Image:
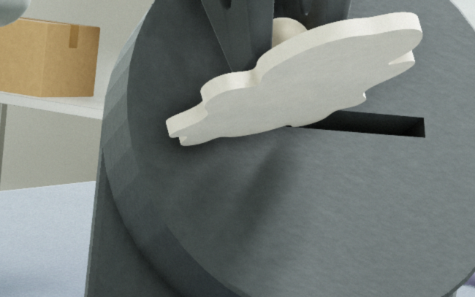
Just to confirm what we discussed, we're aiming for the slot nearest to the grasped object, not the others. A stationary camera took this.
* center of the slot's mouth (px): (331, 119)
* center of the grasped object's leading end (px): (246, 128)
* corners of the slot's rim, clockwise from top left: (233, 101), (423, 117), (425, 137), (234, 122)
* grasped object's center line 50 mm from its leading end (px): (336, 55)
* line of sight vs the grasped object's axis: 27°
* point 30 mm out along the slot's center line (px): (387, 74)
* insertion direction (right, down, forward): [-0.33, 0.25, 0.91]
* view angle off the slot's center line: 31°
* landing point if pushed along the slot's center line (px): (242, 132)
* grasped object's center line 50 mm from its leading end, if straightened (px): (335, 46)
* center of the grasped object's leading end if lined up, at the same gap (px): (336, 115)
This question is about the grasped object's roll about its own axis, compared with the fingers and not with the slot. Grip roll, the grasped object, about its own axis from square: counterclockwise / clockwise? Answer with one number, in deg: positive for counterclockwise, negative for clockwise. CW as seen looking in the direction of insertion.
13
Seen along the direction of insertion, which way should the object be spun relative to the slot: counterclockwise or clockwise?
It should be spun clockwise.
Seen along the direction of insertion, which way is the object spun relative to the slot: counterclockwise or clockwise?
It's spun counterclockwise.
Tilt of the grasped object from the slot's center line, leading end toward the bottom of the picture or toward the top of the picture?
up
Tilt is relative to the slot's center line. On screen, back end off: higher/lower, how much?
Lower, 2°
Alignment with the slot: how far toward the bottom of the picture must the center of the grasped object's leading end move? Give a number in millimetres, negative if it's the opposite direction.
-5.9
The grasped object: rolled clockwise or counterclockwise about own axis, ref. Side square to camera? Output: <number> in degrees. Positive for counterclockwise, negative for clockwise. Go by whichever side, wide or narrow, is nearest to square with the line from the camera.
-26
